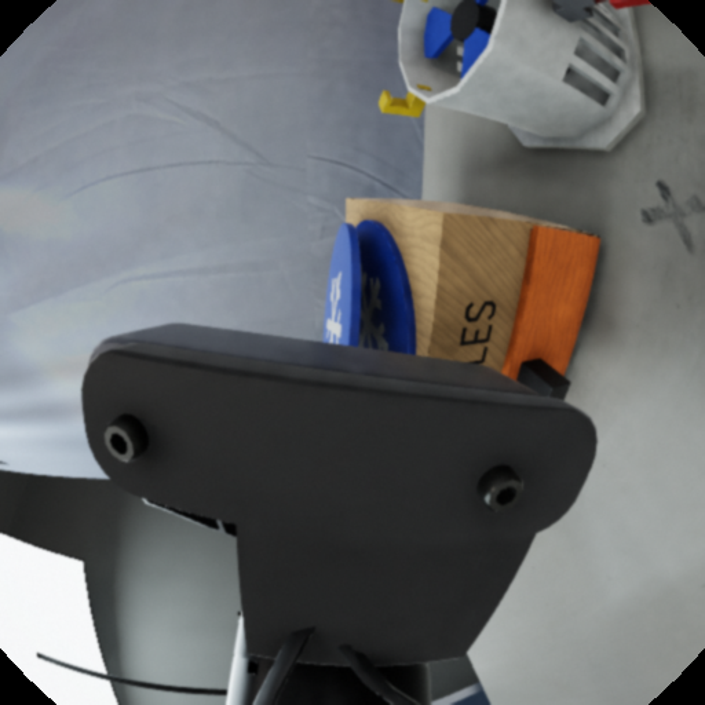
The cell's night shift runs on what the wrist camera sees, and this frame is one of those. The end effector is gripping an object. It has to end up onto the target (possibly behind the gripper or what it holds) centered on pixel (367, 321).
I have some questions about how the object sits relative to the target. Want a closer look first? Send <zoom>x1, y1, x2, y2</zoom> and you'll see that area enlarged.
<zoom>160, 150, 540, 530</zoom>
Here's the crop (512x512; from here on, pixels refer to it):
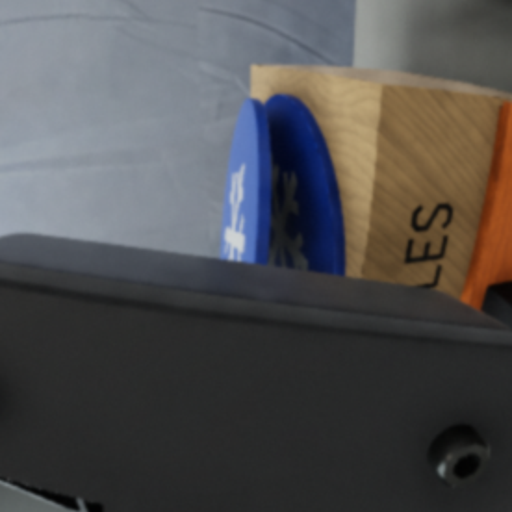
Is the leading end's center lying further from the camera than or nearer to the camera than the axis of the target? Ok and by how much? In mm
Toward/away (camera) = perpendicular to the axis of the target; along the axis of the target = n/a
Unclear from this view: somewhere between 7 mm nearer and 9 mm further. A closer look or another angle would help.
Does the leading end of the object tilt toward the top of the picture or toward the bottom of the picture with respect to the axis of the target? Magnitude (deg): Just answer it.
Down, 10°
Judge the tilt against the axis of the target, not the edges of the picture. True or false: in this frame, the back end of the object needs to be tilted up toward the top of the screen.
False
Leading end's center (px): (242, 238)
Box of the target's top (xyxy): [248, 94, 334, 365]
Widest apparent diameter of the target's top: 272 px
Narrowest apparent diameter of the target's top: 82 px
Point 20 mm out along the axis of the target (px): (244, 234)
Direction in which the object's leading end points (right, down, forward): [0.98, 0.05, 0.18]
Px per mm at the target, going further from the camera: 0.5
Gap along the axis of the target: 21 mm
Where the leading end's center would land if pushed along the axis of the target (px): (280, 234)
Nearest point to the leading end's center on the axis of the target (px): (241, 235)
